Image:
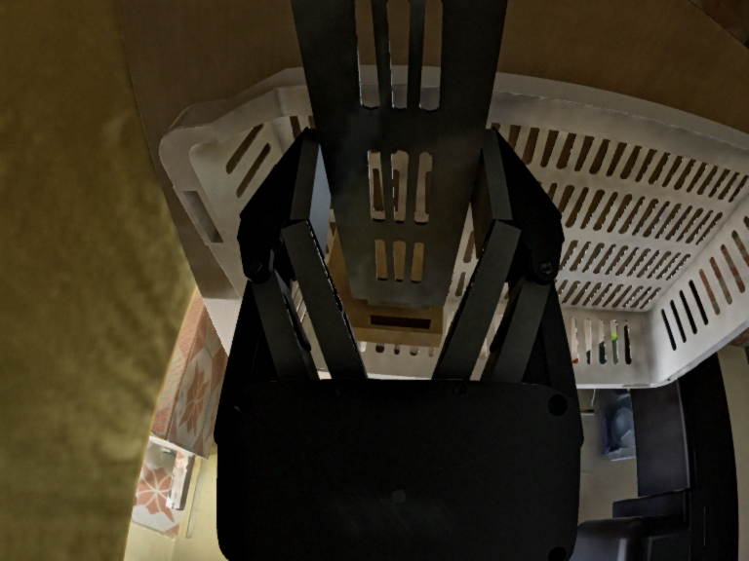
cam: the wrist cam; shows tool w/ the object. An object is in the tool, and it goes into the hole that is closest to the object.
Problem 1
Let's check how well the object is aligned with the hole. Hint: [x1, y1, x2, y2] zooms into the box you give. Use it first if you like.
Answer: [230, 100, 530, 400]
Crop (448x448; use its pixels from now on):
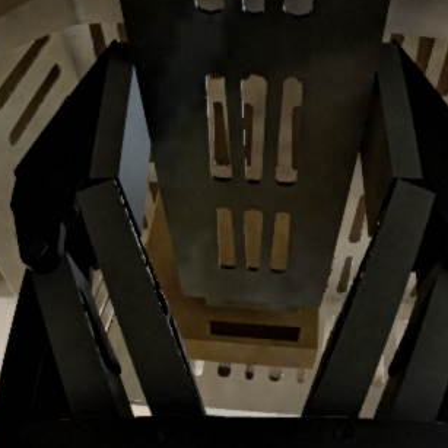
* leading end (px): (253, 303)
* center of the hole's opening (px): (254, 331)
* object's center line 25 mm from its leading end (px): (254, 274)
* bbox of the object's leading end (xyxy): [206, 292, 300, 313]
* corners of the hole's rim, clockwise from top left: (209, 320), (300, 327), (299, 341), (207, 334)
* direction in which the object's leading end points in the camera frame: [0.05, 0.48, 0.88]
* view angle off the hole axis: 27°
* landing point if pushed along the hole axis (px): (253, 320)
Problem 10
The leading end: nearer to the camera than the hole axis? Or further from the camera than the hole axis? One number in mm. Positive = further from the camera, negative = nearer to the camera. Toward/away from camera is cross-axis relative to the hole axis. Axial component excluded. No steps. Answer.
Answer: 5.0
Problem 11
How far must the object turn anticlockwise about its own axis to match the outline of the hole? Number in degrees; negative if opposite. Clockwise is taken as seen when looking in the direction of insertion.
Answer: 1
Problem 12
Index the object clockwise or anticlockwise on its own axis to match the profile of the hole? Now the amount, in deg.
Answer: 1° anticlockwise
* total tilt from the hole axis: 5°
